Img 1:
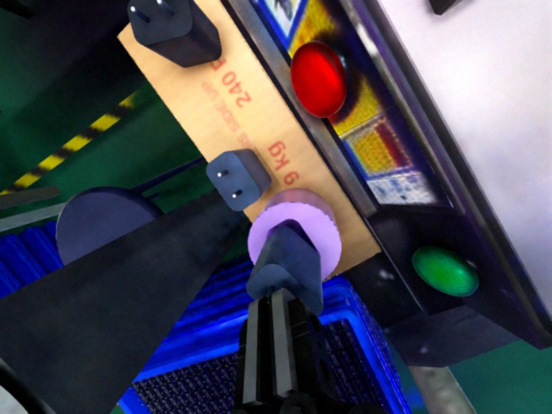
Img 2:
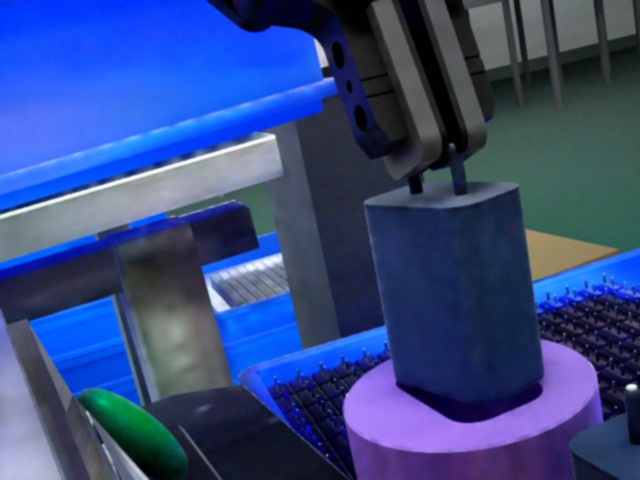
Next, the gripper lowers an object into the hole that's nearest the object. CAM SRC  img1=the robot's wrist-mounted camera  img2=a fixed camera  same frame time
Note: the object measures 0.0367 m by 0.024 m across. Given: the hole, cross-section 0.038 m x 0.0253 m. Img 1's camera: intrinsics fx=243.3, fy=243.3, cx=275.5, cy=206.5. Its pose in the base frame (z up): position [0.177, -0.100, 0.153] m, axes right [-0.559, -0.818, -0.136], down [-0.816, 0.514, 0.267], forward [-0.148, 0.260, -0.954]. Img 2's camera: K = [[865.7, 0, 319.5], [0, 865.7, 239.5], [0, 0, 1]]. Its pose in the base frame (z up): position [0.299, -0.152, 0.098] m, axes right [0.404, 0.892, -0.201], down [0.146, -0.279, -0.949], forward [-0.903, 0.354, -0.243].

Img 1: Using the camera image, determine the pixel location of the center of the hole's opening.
[293, 247]
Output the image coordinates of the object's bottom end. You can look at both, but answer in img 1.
[292, 251]
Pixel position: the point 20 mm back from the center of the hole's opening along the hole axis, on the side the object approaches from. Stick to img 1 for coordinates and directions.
[291, 261]
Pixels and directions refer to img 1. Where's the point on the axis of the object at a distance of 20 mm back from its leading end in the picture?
[289, 267]
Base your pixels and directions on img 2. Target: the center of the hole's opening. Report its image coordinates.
[465, 385]
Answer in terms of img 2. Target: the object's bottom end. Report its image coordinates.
[467, 377]
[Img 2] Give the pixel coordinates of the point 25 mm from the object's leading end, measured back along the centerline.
[452, 283]
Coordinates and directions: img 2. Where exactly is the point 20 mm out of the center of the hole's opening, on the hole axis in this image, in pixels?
[452, 310]
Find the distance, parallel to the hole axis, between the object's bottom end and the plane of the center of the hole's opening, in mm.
0.7 mm
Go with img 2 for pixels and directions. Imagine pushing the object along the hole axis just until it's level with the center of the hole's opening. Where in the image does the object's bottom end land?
[468, 380]
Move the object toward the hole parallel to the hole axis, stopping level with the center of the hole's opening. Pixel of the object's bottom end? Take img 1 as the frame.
[292, 251]
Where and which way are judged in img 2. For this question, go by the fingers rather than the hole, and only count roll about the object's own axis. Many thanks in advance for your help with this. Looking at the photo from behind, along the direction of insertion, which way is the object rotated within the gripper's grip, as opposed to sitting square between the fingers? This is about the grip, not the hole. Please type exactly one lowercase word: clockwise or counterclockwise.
counterclockwise
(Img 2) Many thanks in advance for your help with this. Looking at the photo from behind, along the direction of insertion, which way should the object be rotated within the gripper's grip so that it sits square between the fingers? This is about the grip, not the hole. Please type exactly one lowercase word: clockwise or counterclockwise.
clockwise
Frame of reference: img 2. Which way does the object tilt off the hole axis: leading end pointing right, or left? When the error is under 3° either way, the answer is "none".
none
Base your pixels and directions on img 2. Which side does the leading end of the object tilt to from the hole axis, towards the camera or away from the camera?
towards
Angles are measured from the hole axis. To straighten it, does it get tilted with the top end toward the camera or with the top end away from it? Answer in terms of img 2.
Top toward
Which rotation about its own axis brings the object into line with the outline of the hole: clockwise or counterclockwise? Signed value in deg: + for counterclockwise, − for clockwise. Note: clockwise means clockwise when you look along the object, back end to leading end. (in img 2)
-14
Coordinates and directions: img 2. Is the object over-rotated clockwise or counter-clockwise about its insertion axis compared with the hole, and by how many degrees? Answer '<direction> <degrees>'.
counter-clockwise 14
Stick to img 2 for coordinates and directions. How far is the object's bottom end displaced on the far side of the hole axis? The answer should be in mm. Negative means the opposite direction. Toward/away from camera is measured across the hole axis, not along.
+2.6
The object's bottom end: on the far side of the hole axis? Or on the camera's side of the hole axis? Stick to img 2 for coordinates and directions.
far side
